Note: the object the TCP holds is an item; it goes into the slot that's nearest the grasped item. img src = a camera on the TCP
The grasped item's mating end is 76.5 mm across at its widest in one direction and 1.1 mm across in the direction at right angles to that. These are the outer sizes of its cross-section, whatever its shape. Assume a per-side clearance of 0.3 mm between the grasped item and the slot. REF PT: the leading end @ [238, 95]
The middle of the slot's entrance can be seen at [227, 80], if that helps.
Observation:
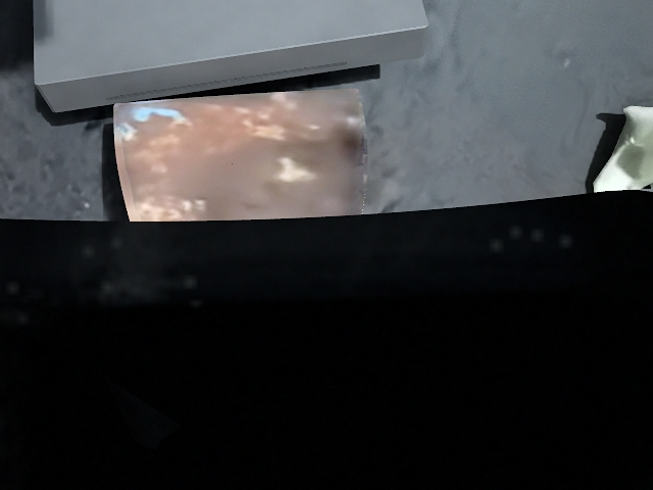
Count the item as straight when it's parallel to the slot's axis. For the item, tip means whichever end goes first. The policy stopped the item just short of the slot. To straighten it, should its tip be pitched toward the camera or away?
Its tip should be pitched toward the camera.
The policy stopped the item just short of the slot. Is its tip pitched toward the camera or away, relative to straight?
Its tip is pitched away from the camera.
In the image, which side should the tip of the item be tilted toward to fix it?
Left
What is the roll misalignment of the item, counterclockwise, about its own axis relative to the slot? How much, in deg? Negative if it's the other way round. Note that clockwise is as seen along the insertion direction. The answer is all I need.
-5
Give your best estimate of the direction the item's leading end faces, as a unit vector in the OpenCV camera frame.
[-0.11, -0.79, 0.60]
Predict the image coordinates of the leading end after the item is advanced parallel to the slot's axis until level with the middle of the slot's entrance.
[236, 78]
